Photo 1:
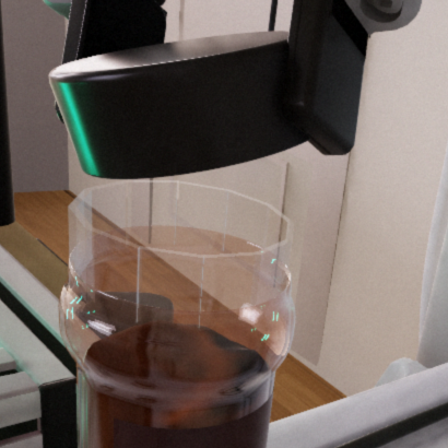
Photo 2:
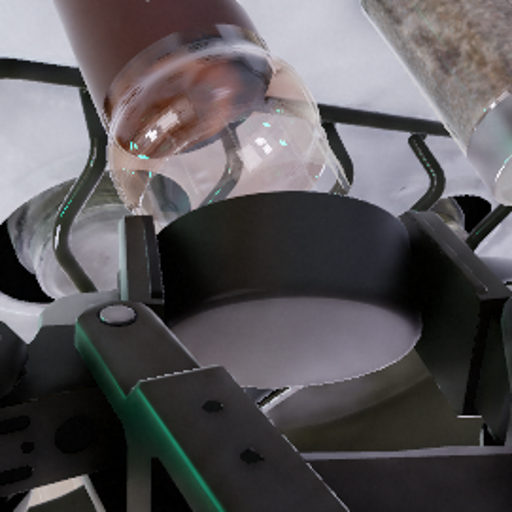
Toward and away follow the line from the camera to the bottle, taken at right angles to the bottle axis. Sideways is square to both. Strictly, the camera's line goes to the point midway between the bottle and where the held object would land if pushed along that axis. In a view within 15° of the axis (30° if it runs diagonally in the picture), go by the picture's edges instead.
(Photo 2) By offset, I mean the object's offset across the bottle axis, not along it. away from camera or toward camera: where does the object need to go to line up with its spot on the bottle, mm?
away from camera, 9.2 mm
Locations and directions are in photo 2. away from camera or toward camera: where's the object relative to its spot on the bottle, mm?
toward camera, 9.2 mm
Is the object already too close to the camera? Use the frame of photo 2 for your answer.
Yes
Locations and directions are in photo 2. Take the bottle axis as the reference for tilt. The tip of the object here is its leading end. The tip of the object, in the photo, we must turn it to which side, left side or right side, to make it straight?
left
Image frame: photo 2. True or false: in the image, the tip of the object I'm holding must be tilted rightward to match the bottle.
False
